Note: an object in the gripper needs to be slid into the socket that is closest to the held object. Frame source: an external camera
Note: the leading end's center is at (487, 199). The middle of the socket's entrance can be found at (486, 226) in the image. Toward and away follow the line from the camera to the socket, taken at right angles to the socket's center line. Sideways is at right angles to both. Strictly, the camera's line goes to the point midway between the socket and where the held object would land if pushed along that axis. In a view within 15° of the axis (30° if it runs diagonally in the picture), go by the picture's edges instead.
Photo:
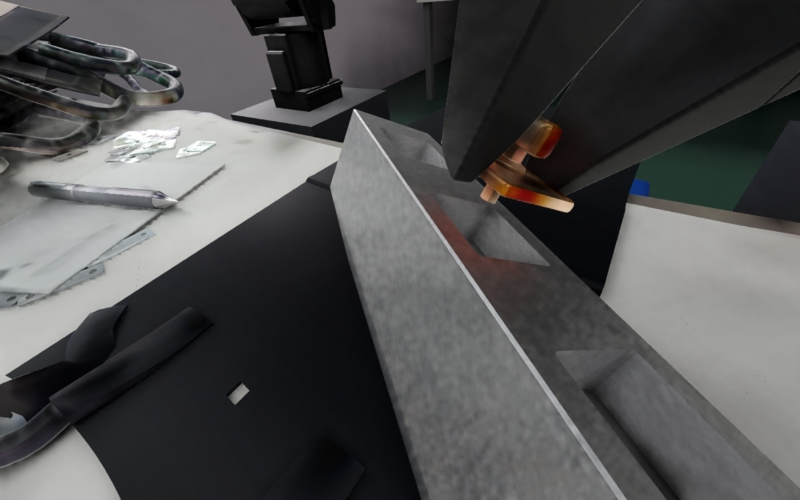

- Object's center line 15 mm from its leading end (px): (525, 134)
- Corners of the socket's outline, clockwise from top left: (428, 191), (492, 206), (552, 266), (478, 255)
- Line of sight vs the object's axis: 75°
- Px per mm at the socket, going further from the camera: 1.4
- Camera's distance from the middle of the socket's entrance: 8.2 cm
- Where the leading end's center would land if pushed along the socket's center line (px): (474, 222)
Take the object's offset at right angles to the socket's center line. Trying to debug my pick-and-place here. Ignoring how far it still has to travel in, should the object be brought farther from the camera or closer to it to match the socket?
Farther
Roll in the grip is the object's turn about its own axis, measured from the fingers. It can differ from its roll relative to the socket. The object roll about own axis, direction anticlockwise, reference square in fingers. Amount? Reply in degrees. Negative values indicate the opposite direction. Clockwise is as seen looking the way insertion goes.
4
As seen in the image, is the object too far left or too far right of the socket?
Too far left
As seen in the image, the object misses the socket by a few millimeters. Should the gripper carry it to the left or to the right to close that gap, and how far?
To the right, 2.9 mm
